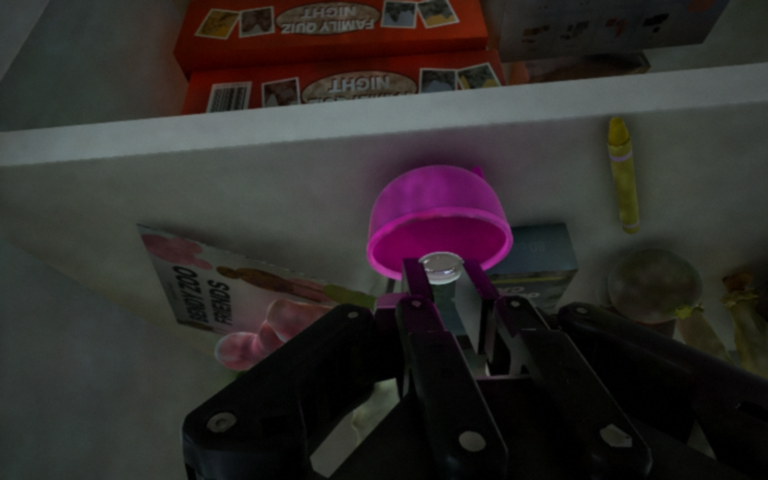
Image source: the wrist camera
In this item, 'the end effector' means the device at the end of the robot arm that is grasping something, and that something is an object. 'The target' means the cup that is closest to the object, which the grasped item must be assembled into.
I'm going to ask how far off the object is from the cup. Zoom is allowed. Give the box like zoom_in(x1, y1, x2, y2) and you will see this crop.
zoom_in(310, 160, 550, 400)
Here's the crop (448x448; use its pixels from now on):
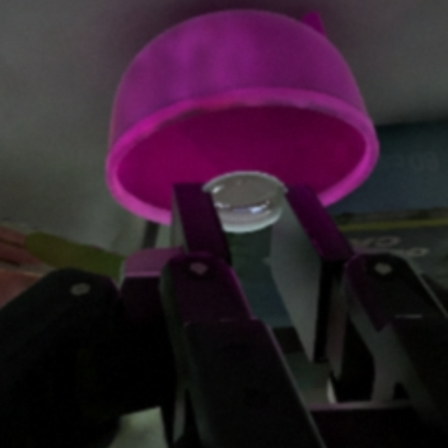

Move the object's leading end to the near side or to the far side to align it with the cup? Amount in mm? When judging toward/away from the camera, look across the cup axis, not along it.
Near side, 0.5 mm

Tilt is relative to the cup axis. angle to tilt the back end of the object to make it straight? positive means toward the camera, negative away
-3°

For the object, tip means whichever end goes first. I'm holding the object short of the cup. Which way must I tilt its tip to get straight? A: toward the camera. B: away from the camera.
A

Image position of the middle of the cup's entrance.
x=241, y=174

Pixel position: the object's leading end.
x=240, y=189

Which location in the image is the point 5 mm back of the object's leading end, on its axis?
x=242, y=209

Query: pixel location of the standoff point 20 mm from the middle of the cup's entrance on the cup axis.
x=251, y=260

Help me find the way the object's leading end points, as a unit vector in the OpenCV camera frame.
[-0.03, -0.84, 0.54]

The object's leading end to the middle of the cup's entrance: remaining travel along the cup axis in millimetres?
3.3 mm

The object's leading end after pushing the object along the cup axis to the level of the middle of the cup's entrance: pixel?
x=239, y=175
